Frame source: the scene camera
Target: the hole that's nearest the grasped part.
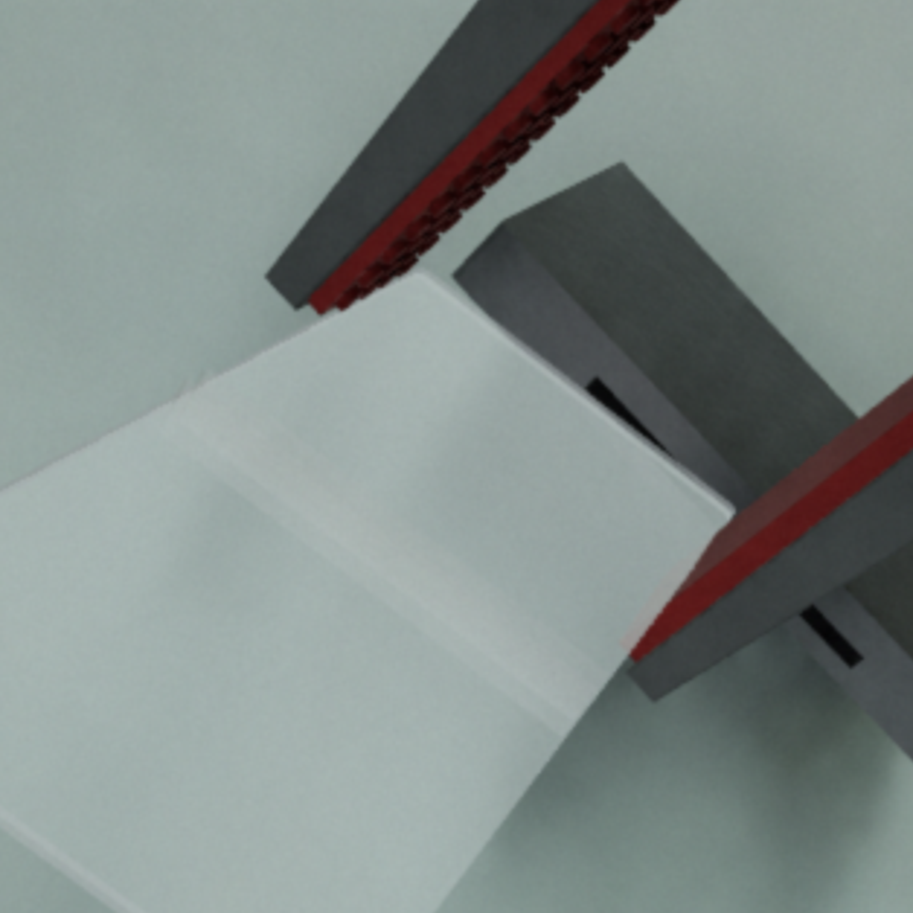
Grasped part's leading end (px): [578, 392]
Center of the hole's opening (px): [726, 525]
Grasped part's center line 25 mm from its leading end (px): [503, 455]
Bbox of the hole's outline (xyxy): [584, 376, 864, 669]
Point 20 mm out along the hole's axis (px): [690, 579]
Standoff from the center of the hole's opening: 2.9 mm
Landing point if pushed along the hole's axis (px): [584, 387]
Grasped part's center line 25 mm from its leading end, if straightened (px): [513, 449]
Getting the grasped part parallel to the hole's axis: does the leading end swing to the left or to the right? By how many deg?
2.9° left
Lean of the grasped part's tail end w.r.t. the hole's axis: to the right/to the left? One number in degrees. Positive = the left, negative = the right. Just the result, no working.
2.9
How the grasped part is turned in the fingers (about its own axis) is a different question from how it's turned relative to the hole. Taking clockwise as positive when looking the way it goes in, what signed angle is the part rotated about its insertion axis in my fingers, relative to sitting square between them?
-12.7°
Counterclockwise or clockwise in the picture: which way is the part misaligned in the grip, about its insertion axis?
counterclockwise
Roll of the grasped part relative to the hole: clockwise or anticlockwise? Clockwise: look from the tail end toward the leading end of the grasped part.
Anticlockwise
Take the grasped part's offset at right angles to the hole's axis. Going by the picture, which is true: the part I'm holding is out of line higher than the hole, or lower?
higher
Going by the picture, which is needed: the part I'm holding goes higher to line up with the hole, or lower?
lower
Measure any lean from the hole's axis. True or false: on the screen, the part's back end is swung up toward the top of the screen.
False
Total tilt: 3.4°
